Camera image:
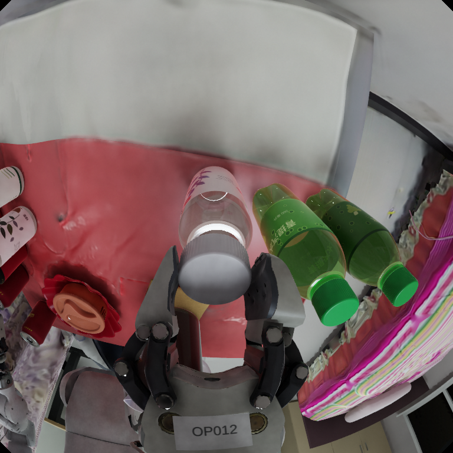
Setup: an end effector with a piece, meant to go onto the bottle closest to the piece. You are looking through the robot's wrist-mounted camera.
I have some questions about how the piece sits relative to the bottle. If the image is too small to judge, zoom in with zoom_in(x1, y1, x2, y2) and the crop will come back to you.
zoom_in(170, 180, 290, 300)
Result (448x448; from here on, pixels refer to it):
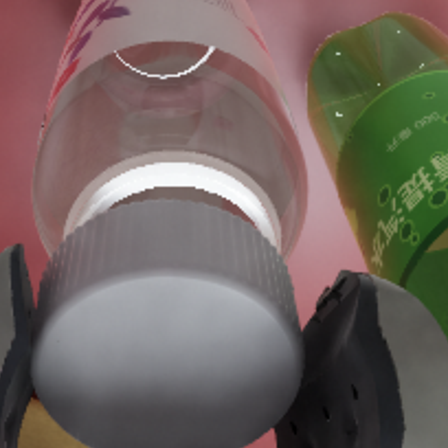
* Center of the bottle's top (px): (173, 268)
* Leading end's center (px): (166, 307)
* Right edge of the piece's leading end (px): (293, 303)
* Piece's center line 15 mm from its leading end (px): (166, 368)
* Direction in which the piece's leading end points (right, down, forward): [-0.05, -0.48, 0.87]
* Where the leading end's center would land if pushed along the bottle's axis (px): (164, 237)
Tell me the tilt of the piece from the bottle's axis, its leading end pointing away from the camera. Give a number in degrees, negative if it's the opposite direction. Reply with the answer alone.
-1
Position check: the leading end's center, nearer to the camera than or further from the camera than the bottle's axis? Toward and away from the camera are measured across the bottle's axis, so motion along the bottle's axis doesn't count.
Nearer
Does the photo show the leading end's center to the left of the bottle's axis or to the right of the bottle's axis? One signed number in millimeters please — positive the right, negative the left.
-1.5
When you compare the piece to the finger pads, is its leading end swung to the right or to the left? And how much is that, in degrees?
0 deg
